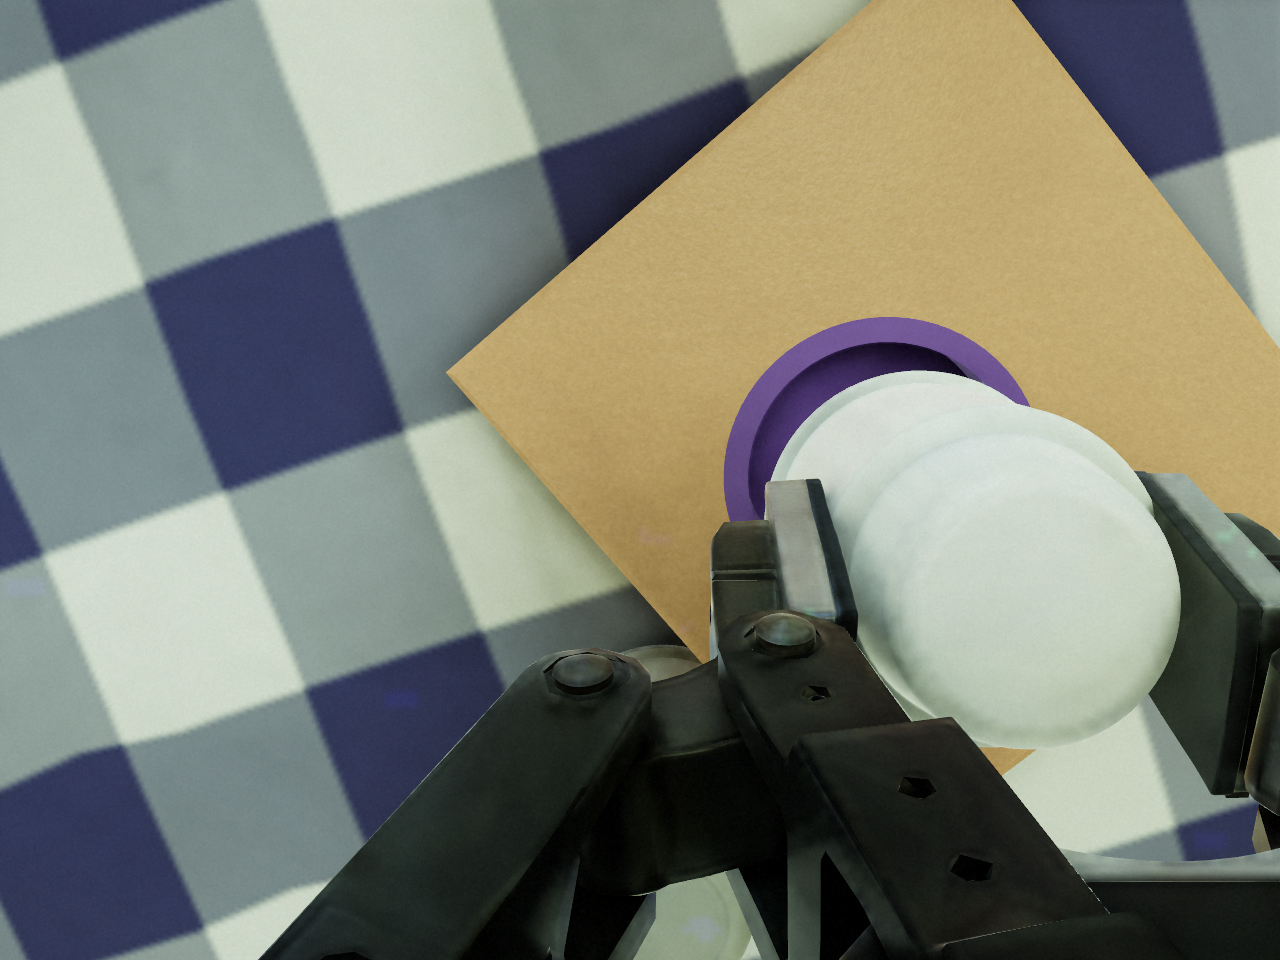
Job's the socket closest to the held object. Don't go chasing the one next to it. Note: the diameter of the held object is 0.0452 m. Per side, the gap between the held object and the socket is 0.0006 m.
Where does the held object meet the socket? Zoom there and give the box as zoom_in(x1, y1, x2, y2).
zoom_in(600, 270, 1280, 950)
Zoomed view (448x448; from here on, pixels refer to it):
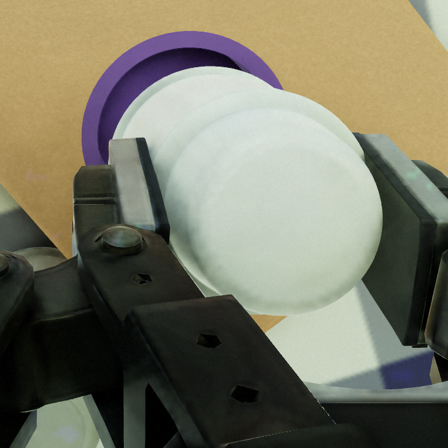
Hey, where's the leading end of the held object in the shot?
(207, 165)
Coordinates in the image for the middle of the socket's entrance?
(186, 136)
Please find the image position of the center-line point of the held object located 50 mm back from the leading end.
(258, 203)
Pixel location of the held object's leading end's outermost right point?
(307, 166)
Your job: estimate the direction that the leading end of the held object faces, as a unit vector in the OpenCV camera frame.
[0.03, -0.10, 0.99]
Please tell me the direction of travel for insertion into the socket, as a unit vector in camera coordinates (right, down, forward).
[0.03, -0.20, 0.98]
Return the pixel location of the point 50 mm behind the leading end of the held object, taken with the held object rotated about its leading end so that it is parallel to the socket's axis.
(257, 232)
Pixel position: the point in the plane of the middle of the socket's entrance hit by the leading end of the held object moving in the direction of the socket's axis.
(186, 138)
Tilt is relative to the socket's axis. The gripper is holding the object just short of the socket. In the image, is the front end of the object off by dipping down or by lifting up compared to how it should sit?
down
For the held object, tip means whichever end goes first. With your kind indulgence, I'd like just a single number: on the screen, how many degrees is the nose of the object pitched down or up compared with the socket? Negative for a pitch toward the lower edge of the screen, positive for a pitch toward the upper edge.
-6°
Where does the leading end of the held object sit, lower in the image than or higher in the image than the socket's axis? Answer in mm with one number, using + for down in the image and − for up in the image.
1
